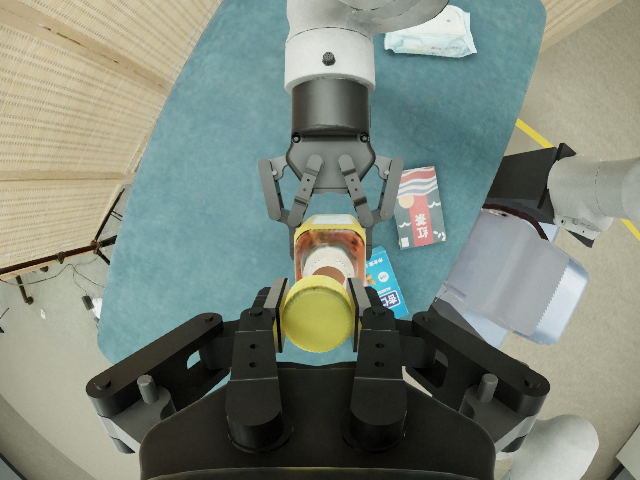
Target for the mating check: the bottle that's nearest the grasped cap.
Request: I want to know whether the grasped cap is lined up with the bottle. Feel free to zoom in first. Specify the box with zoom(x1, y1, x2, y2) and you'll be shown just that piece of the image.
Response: zoom(250, 240, 380, 370)
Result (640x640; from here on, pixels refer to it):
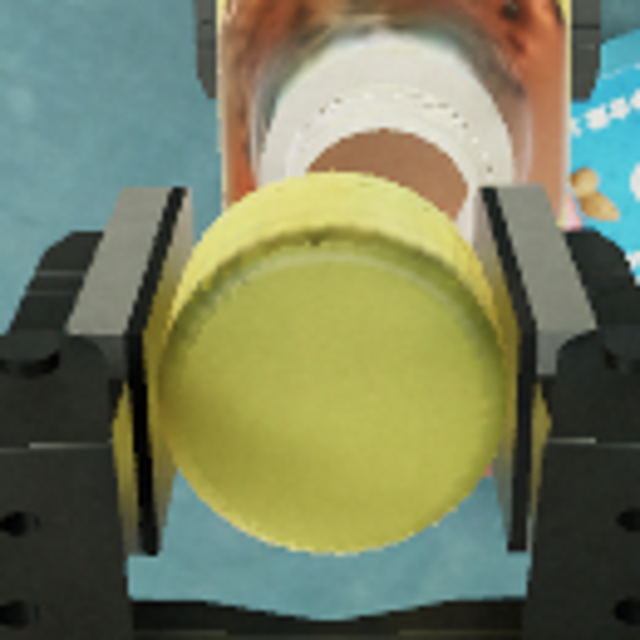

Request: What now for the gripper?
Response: Tilt the grasped cap's tail end 3° left, pivoting on its leading end. Shift the grasped cap 4 mm right and 1 mm to the near side. Then guide it straight on.

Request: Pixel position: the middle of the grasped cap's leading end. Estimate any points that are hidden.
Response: (333, 320)

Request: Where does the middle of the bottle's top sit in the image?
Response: (383, 215)

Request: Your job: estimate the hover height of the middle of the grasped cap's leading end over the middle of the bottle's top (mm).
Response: 35

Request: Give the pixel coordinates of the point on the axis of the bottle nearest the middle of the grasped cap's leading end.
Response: (372, 317)

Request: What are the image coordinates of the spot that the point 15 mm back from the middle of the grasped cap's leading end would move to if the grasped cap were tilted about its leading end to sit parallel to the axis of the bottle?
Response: (323, 378)

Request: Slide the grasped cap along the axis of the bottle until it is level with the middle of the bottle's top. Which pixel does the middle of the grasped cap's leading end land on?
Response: (351, 218)
